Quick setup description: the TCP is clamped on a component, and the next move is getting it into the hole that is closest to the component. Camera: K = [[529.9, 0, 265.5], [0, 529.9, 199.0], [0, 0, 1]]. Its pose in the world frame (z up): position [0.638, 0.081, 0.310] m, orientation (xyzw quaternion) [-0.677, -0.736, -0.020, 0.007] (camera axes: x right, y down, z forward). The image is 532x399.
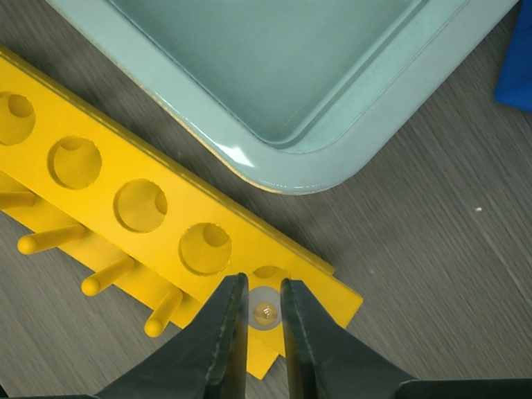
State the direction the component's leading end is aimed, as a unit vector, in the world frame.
[0.25, 0.06, -0.97]
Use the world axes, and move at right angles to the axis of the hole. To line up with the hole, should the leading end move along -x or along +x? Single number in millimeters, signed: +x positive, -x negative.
-9
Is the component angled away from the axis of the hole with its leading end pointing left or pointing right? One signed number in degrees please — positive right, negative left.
2.3
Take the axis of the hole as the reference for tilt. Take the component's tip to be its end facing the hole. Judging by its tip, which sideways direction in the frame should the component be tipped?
Left
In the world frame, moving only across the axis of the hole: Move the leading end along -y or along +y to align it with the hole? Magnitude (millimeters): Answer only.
+y, 1 mm
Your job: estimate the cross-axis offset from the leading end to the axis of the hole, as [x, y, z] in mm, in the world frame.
[-8.8, 1.2, 0.0]
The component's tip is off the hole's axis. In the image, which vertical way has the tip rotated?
Down
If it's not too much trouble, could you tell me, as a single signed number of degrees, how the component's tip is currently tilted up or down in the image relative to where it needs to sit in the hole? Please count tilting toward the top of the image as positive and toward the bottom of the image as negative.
-14.6°
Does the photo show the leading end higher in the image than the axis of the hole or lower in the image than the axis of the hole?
lower
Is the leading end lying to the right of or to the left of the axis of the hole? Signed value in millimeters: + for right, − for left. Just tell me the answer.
-2
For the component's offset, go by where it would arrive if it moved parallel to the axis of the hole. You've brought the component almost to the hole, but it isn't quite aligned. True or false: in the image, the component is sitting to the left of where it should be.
True
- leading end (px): (265, 314)
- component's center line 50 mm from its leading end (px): (264, 310)
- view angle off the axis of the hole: 11.3°
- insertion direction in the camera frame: [-0.04, -0.02, 1.00]
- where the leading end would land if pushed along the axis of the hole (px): (265, 313)
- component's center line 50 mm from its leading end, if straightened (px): (271, 351)
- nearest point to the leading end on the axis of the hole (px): (270, 293)
